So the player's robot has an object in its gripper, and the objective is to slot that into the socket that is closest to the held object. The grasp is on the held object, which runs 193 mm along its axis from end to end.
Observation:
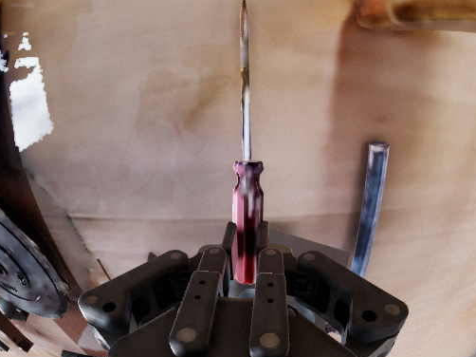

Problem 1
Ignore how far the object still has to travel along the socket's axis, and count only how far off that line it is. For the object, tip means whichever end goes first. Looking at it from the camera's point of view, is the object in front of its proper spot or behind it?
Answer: behind

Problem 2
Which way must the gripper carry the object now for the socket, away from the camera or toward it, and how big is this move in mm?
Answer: Toward the camera, 8.9 mm.

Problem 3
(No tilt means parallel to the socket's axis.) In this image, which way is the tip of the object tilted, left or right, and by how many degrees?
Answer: Left, 3 degrees

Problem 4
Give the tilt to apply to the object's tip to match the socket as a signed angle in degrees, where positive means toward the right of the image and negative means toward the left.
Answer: +3°

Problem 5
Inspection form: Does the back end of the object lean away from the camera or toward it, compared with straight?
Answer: The back end leans 19° away from the camera.

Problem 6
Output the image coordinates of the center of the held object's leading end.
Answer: (247, 279)

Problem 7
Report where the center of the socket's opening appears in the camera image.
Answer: (252, 300)

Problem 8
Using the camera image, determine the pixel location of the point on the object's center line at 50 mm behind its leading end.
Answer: (247, 213)

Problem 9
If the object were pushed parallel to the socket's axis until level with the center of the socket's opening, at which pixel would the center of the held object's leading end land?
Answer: (248, 290)
